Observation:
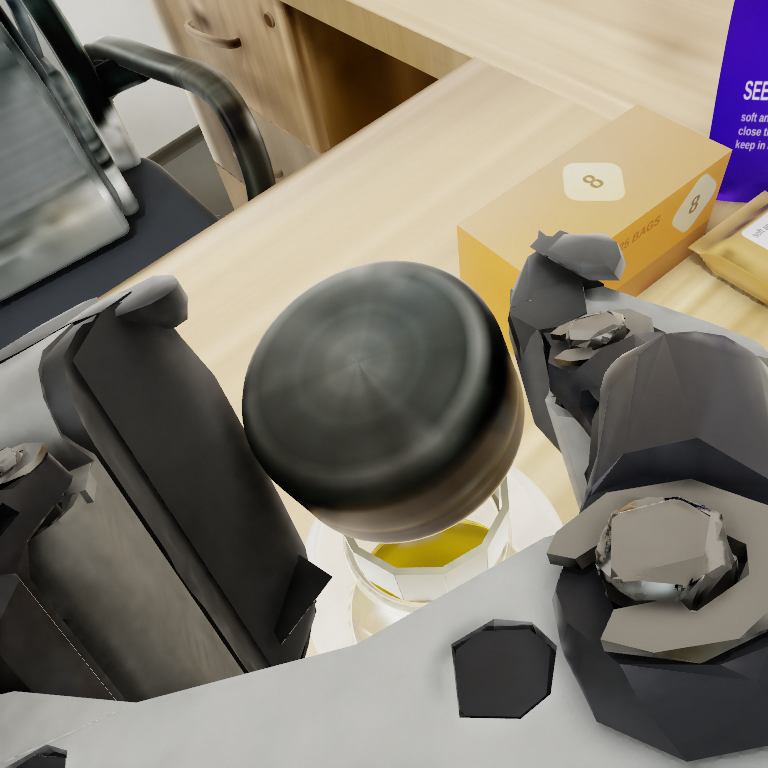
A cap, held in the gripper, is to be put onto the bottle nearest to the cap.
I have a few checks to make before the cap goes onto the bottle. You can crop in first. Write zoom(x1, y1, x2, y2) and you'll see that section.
zoom(190, 210, 640, 660)
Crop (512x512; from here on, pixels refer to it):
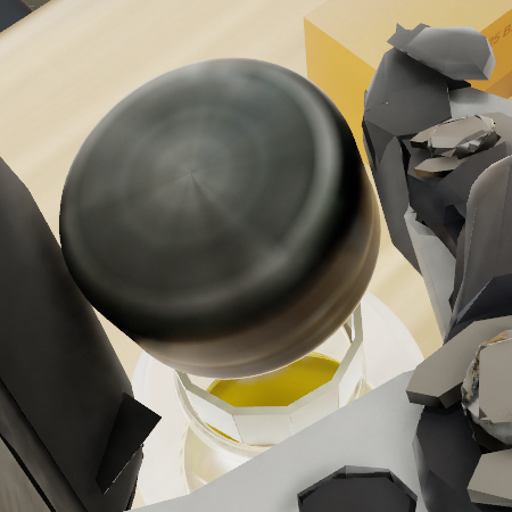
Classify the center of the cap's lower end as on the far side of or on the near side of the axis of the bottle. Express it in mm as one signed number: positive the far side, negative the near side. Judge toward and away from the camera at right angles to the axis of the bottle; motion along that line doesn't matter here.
-0.1
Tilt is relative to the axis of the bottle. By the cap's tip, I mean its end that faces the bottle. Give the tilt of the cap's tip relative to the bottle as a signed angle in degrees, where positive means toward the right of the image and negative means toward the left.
+12°
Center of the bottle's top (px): (260, 317)
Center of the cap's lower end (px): (239, 241)
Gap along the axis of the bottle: 26.1 mm
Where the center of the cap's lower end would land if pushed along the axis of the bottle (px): (257, 318)
